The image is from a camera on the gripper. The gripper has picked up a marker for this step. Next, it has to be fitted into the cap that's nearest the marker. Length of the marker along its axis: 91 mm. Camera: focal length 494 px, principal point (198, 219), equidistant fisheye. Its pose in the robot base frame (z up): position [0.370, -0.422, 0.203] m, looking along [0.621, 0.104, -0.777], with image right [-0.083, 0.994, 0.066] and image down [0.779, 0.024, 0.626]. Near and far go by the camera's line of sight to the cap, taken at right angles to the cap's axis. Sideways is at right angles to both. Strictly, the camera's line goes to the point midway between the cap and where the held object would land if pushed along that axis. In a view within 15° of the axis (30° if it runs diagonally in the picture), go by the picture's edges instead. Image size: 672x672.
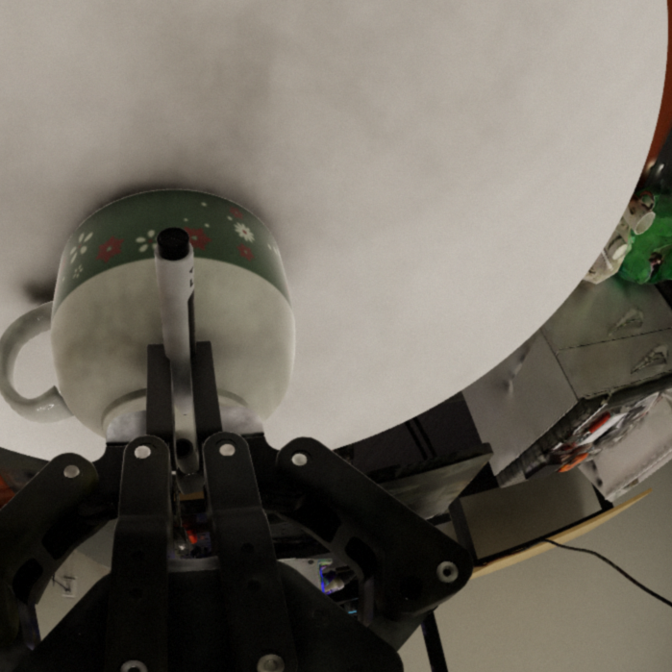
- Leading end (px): (185, 414)
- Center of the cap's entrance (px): (181, 448)
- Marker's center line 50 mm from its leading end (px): (179, 338)
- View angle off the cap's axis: 26.9 degrees
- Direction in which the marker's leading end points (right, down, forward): [0.01, 0.77, 0.63]
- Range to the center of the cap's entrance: 21.8 cm
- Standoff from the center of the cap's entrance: 26.7 mm
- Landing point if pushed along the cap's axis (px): (197, 443)
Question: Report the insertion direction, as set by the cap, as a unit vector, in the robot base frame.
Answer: [0.97, 0.26, 0.01]
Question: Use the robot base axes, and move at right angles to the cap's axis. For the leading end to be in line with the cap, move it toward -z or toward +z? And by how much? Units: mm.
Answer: +z, 1.7 mm
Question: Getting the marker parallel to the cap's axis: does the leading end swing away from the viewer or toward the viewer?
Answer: Toward
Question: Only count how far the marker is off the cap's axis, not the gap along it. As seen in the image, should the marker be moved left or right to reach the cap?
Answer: Left
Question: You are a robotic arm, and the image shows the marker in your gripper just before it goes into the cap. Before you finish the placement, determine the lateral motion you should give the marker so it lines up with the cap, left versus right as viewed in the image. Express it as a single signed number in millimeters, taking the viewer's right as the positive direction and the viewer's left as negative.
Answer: -7.2 mm
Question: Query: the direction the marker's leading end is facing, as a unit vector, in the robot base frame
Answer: [1.00, 0.10, -0.01]
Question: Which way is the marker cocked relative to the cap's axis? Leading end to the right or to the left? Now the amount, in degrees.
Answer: Left, 8.6 degrees
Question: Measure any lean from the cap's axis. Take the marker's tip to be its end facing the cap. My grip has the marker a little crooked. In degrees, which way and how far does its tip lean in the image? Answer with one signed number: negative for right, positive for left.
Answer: 8.6°
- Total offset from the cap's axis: 7.2 mm
